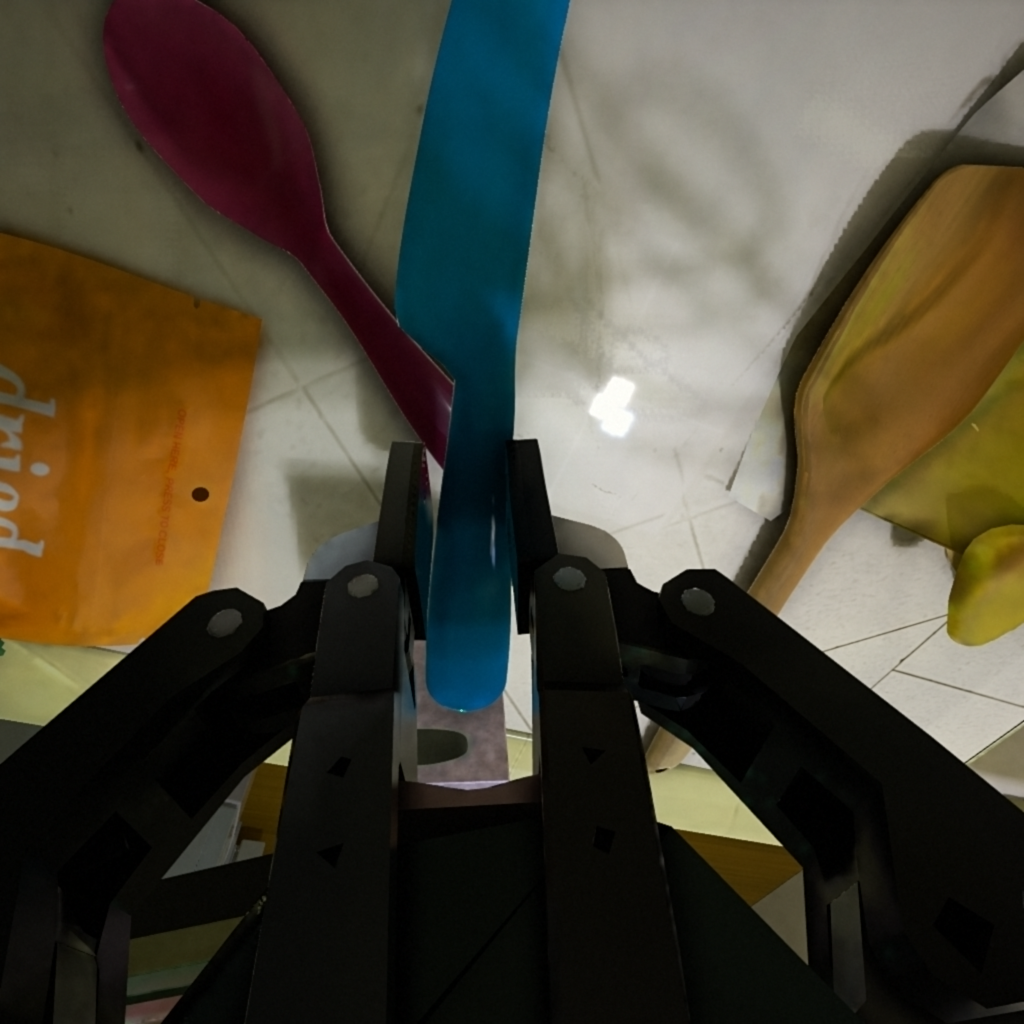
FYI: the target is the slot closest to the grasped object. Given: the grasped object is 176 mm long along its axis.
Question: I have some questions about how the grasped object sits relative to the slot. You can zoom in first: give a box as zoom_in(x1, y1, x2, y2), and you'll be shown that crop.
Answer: zoom_in(260, 410, 680, 830)
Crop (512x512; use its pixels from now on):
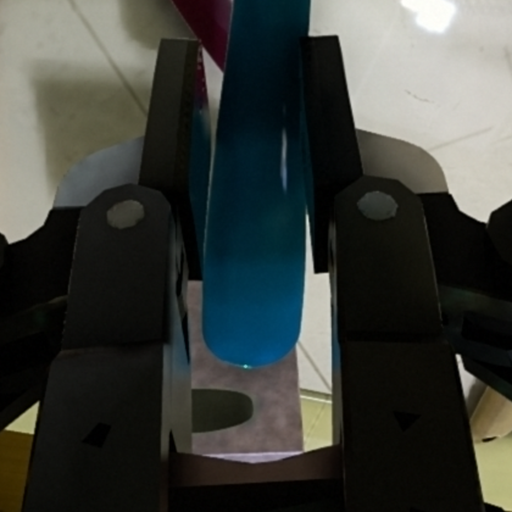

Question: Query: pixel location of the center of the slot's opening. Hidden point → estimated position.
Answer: (197, 410)

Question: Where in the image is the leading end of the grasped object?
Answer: (250, 361)

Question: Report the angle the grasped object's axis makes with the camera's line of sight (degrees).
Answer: 40°

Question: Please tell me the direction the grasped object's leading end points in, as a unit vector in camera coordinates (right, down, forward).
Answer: [-0.08, 0.85, 0.52]

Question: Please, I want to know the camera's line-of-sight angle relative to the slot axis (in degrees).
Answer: 33°

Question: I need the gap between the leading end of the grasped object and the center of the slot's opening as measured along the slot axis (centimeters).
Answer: 1.27 cm

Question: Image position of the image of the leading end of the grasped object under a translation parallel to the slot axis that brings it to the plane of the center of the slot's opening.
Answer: (249, 393)

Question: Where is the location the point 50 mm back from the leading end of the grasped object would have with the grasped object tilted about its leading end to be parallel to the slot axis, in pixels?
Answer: (257, 202)

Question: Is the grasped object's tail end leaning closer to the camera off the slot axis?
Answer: no

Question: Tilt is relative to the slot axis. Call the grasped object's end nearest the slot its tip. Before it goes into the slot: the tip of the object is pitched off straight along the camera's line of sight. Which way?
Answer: Toward the lens

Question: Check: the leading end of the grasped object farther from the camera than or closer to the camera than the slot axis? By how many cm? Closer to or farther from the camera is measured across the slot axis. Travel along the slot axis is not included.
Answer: farther, 0.40 cm

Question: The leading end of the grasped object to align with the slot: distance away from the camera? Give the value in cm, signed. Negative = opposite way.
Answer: -0.40

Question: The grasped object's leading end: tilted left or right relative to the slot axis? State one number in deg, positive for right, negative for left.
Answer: 0

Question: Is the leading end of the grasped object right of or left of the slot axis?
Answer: right

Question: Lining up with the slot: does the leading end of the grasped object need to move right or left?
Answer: left

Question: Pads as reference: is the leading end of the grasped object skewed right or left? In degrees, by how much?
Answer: left, 4°
